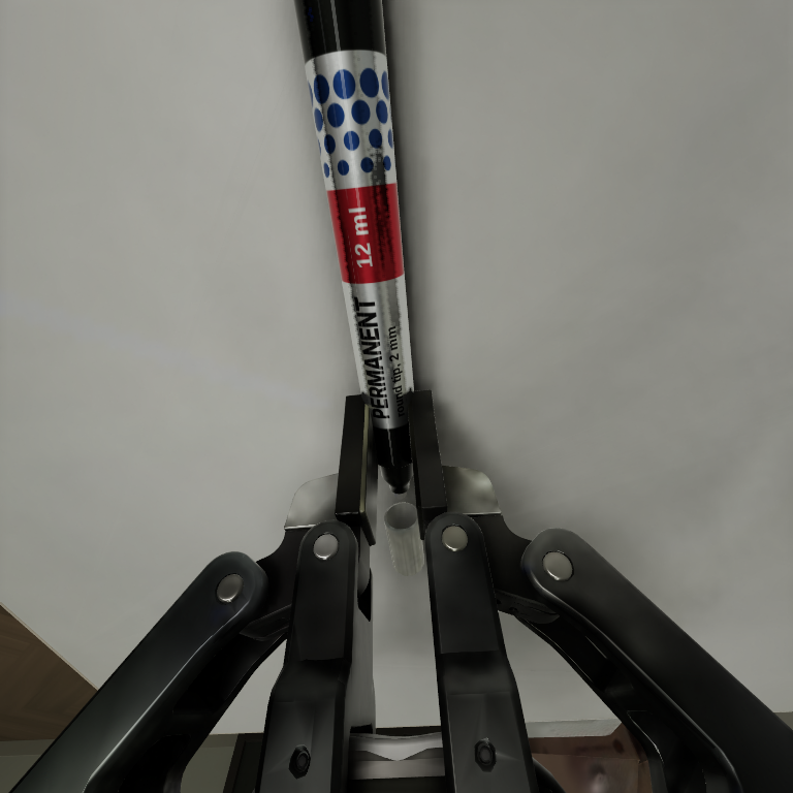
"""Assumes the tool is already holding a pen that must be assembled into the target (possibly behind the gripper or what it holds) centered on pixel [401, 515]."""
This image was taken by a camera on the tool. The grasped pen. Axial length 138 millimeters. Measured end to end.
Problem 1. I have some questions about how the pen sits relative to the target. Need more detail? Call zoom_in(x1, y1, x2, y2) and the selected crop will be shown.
zoom_in(340, 440, 460, 560)
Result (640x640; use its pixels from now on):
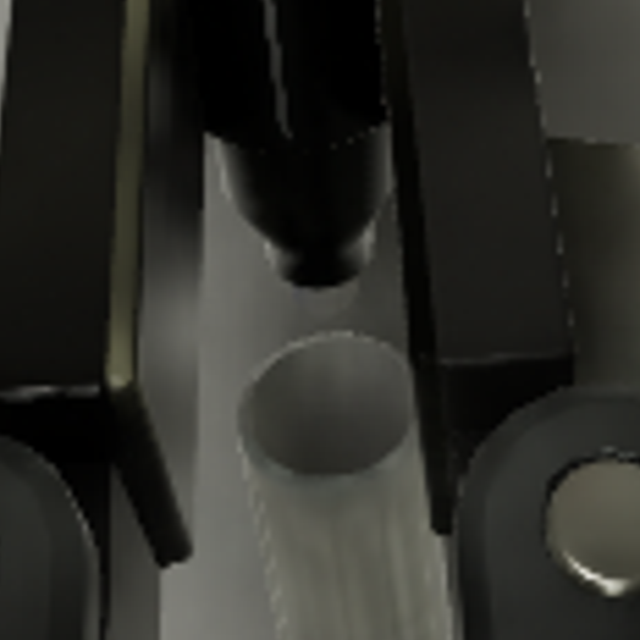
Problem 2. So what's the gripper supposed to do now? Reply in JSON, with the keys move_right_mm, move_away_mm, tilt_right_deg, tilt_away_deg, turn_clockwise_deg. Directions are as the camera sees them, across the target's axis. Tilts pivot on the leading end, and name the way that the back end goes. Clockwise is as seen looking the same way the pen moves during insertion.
{"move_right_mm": -0.7, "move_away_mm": 0.3, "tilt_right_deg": -1, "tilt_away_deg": 0, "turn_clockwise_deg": 0}
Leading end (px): [328, 316]
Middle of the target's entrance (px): [331, 405]
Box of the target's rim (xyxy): [248, 339, 415, 475]
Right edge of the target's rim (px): [415, 392]
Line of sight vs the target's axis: 40.5 degrees
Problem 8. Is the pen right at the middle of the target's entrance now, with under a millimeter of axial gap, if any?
No
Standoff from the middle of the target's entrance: 9 mm
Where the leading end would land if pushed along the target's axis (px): [342, 407]
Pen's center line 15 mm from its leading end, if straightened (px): [303, 146]
